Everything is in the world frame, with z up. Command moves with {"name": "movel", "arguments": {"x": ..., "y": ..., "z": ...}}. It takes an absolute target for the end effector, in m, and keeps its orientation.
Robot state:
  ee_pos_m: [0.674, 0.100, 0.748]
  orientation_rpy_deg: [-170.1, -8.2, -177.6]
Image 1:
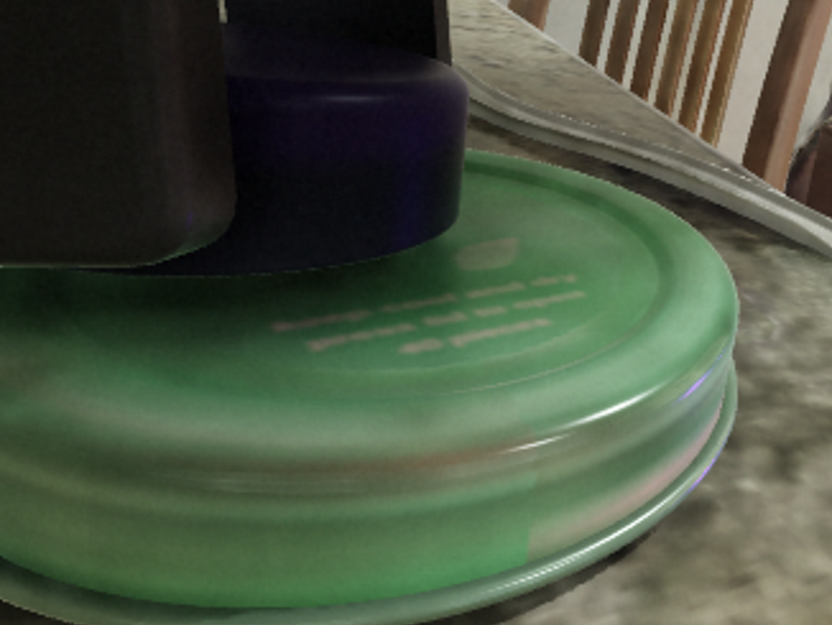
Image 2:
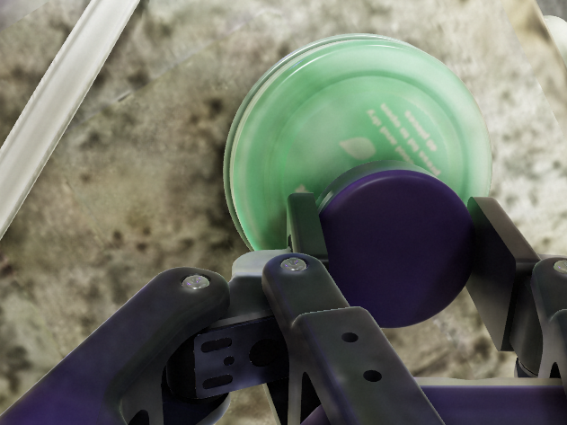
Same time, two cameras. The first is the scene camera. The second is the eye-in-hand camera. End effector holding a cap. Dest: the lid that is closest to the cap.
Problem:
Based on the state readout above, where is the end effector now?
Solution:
[0.674, 0.100, 0.748]
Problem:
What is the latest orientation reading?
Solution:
[-170.1, -8.2, -177.6]
